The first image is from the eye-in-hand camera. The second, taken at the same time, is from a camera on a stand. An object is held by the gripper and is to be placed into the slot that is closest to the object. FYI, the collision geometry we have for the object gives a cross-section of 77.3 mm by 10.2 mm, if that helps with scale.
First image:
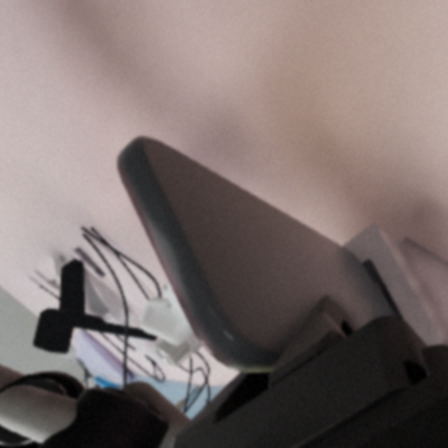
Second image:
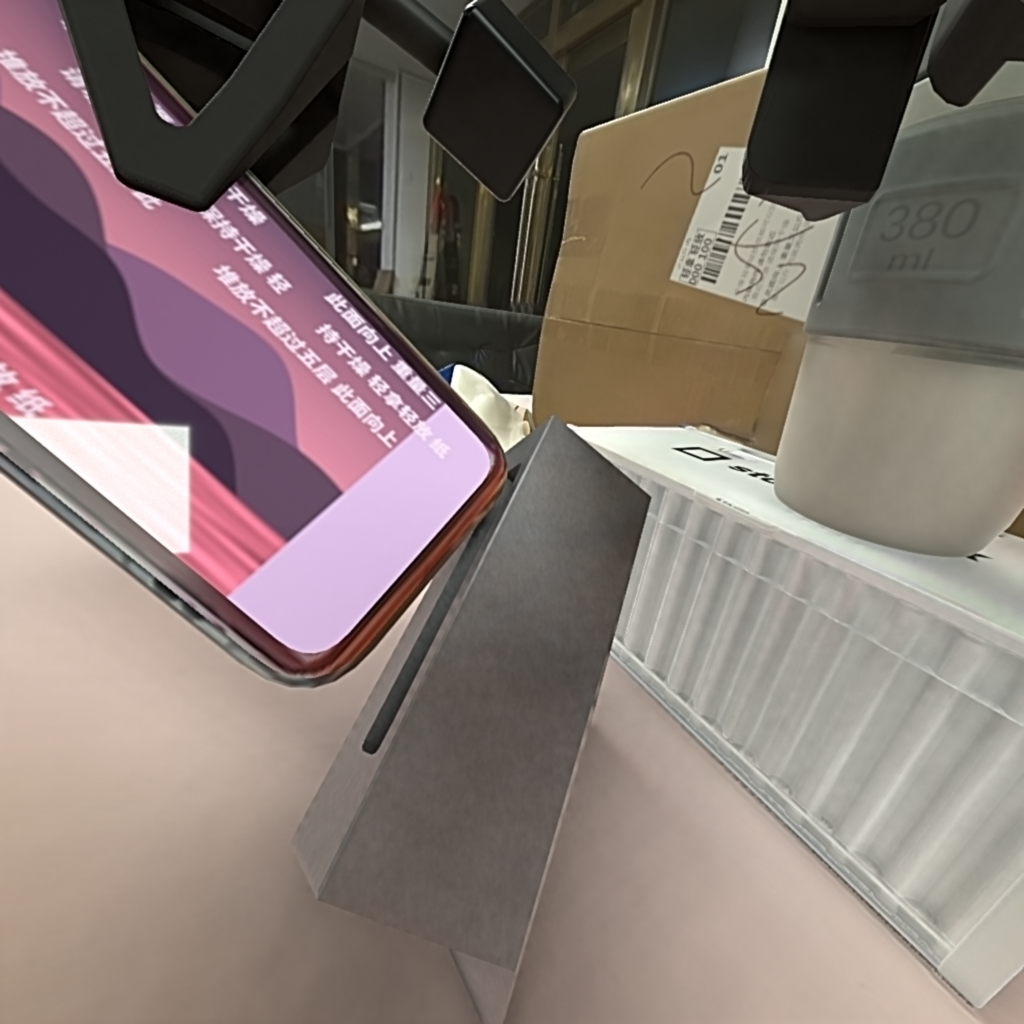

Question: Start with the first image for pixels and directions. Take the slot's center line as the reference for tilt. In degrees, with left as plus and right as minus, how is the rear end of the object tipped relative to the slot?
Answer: -4°
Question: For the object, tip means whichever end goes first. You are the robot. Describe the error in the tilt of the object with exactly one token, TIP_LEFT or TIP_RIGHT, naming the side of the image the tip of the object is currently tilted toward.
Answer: TIP_LEFT
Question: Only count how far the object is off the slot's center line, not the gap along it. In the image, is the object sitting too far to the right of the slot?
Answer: No
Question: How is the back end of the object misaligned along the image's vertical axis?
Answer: Tilted down
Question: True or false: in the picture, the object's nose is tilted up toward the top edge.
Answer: True
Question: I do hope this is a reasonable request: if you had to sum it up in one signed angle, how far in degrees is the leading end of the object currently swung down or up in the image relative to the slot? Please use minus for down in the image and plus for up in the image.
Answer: +10°
